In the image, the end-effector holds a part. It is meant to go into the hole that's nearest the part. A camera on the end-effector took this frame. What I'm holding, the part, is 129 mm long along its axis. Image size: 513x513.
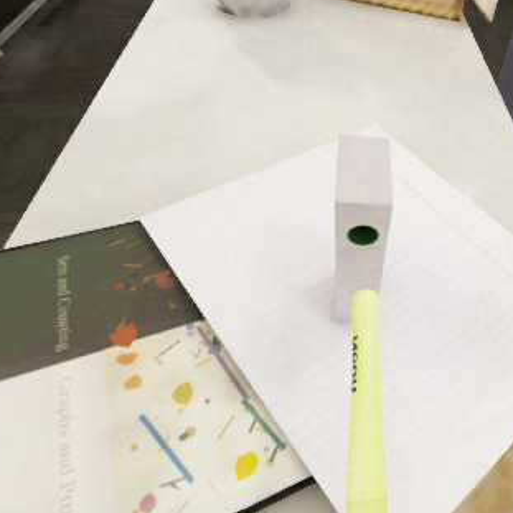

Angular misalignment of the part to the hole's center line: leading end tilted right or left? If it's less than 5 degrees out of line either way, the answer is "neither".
neither
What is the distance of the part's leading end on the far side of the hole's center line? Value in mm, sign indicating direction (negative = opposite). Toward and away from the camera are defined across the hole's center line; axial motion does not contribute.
4.1
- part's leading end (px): (365, 294)
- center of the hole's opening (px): (363, 235)
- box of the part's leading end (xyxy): [353, 287, 377, 300]
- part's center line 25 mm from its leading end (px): (365, 348)
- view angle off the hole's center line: 50 degrees
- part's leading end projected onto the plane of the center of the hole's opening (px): (365, 241)
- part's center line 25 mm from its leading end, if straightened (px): (365, 349)
